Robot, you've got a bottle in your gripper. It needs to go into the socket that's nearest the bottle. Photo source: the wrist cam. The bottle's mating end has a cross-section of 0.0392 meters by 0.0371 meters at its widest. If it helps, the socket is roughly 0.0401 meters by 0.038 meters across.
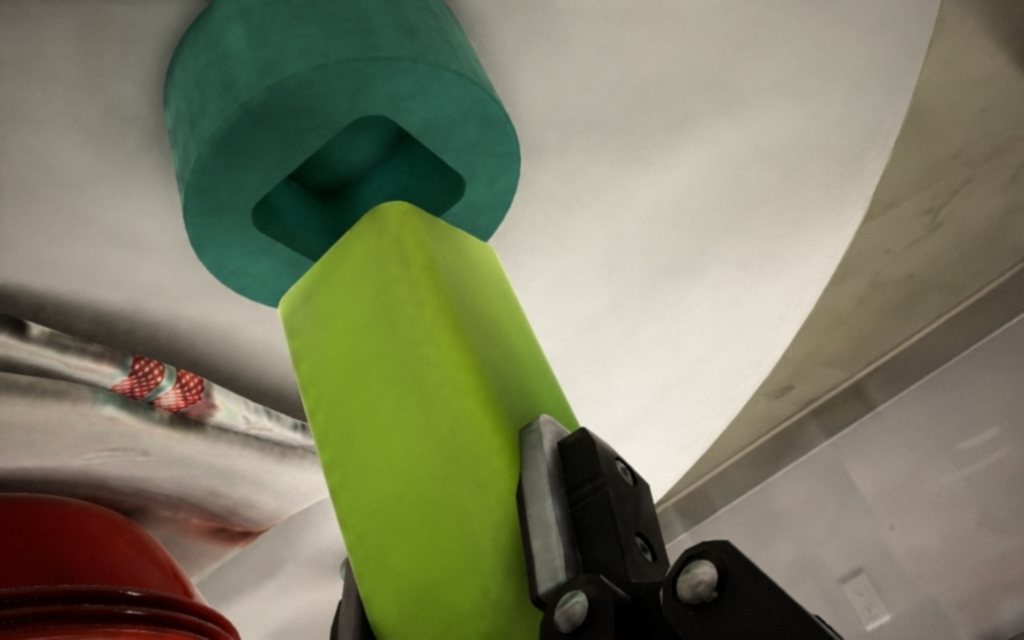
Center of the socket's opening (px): (362,202)
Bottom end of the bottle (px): (389,281)
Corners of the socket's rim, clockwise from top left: (237,218), (372,102), (476,187), (353,284)
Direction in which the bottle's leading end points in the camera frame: [-0.34, -0.75, 0.57]
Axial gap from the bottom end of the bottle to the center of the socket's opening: 23.2 mm
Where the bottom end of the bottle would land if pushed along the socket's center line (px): (363,207)
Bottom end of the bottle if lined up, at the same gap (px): (388,276)

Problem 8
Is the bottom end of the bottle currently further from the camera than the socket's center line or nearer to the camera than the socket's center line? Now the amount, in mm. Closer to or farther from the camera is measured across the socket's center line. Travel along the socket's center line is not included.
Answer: 1.5 mm further

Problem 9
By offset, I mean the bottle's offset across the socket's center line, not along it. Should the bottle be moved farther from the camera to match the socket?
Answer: No

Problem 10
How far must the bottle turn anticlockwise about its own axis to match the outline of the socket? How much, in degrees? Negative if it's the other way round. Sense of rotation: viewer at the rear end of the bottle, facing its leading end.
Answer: -7

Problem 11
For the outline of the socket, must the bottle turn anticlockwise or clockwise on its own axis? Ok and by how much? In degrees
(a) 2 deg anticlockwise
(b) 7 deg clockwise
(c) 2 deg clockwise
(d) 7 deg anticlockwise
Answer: b

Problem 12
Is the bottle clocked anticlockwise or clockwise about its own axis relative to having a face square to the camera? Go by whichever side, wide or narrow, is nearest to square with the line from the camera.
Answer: Anticlockwise

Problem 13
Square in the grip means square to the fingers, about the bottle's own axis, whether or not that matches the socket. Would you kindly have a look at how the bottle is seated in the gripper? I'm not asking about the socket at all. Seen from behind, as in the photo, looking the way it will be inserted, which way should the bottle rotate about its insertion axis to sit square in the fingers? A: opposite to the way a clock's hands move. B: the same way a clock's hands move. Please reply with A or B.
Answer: B

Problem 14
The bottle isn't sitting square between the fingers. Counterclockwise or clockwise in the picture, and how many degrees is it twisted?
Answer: Counterclockwise, 3°

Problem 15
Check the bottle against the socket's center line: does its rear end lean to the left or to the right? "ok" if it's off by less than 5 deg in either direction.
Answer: ok
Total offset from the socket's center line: 1.6 mm
